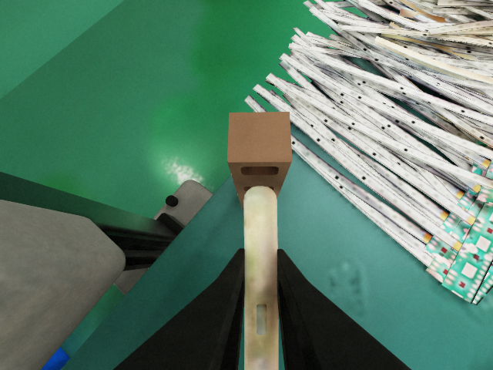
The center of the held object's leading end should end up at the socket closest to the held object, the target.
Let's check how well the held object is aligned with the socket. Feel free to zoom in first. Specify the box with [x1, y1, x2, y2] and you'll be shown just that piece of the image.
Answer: [160, 150, 360, 350]
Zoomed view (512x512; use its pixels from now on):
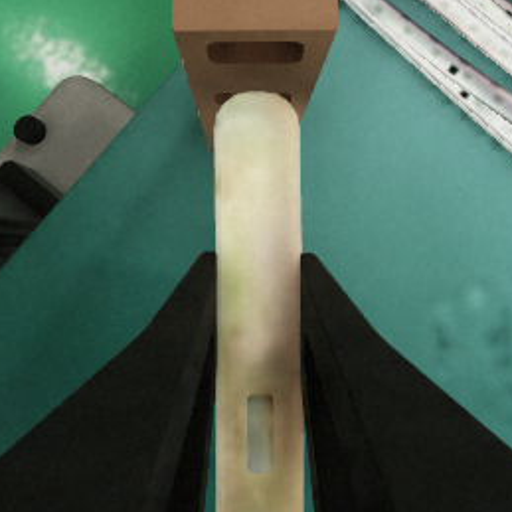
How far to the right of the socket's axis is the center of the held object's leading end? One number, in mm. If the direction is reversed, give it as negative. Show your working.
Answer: Leading end at [256, 92], socket at [255, 53]
Gap along the axis ≈ 6.4 mm
Pushed straight in, it lands at [256, 62]
Its miss has a component of 0.9 px to the right
Scale that way ≈ 4.99 px/mm
Offset = 0.9 / 4.99 = 0.2 mm
Answer: 0.2
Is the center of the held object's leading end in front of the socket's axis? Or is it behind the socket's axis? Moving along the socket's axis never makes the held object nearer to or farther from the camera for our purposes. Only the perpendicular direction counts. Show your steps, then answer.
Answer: Leading end at [256, 92], socket at [255, 53]
Gap along the axis ≈ 6.4 mm
Pushed straight in, it lands at [256, 62]
Its miss has a component of 9.1 px away from the viewer
Scale that way ≈ 1.75 px/mm
Offset = 9.1 / 1.75 = 5.2 mm
Answer: behind
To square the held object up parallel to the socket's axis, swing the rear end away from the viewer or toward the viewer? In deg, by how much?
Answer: 15° toward
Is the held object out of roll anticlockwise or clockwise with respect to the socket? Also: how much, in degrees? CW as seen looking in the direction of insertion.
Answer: 2° clockwise
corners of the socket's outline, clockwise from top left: [205, 41], [306, 41], [300, 63], [209, 63]
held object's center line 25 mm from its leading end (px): [257, 217]
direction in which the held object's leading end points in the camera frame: [0.00, -1.00, 0.05]
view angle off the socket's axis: 69°
